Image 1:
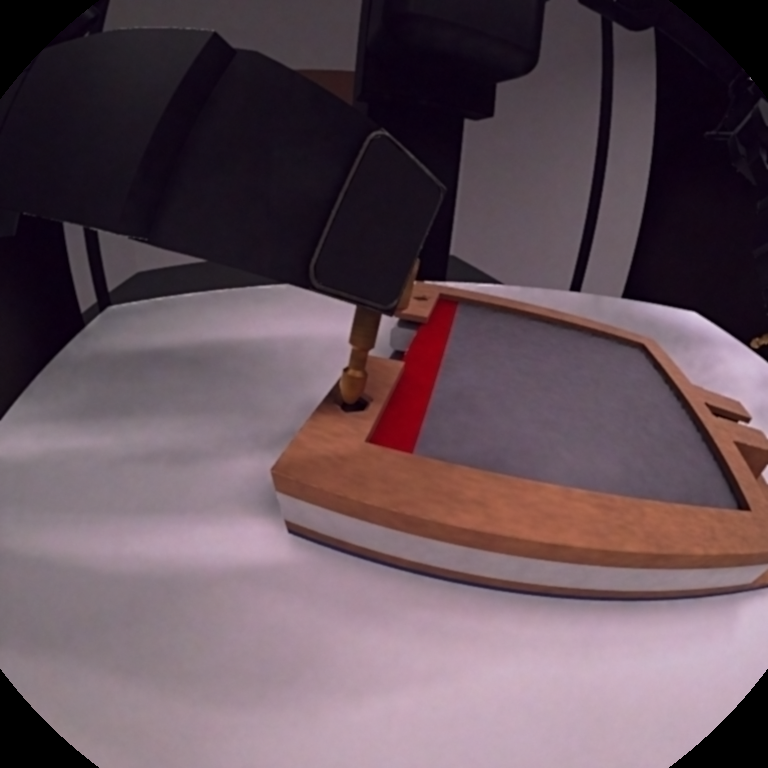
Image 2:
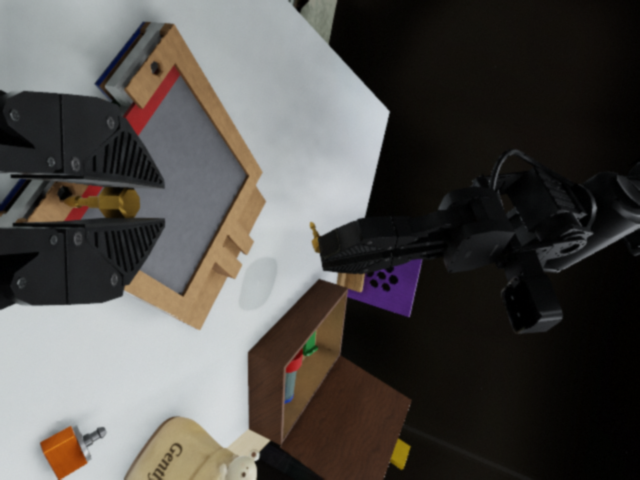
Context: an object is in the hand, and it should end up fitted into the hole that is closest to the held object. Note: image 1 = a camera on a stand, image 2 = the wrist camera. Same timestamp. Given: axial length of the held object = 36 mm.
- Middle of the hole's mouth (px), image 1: [353, 400]
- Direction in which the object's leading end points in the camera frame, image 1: [-0.23, 0.92, 0.32]
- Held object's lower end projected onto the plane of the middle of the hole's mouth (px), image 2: [62, 200]
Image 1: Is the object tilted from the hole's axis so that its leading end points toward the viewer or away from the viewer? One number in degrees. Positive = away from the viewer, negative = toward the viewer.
-14
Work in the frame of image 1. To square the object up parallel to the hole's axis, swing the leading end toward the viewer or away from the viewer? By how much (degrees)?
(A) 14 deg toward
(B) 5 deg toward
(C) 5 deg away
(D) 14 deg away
D
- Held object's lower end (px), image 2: [65, 201]
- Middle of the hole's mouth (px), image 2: [66, 193]
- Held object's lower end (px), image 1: [349, 402]
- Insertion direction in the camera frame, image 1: [-0.06, 0.83, 0.56]
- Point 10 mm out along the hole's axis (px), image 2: [79, 197]
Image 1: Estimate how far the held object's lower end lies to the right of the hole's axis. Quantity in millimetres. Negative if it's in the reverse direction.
-1.1
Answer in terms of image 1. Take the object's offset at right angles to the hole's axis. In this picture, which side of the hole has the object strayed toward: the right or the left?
It has strayed toward the left.
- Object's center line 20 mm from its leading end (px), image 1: [366, 320]
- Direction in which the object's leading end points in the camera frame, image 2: [-0.98, -0.03, 0.17]
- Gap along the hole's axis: 2.4 mm
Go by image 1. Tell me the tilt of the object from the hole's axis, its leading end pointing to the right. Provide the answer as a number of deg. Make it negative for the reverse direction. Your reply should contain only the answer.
-11
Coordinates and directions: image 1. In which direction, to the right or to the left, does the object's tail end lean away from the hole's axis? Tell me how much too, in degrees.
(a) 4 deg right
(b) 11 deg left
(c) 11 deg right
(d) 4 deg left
c
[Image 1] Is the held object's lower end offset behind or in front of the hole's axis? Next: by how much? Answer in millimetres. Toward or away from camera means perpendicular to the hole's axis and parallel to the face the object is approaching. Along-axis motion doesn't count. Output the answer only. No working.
In front, 3.8 mm
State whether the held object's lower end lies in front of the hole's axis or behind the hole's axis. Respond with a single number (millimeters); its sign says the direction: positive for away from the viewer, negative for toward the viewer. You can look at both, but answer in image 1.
-3.8
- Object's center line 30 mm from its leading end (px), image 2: [119, 202]
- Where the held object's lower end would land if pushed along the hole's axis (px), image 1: [349, 410]
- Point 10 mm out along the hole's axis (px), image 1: [353, 366]
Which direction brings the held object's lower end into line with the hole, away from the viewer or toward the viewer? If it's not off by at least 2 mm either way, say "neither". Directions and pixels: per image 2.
neither
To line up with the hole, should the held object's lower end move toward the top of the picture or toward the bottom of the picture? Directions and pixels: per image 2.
Up
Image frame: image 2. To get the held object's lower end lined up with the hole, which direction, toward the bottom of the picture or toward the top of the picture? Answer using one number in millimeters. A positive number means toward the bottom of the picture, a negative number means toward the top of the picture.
-3.8
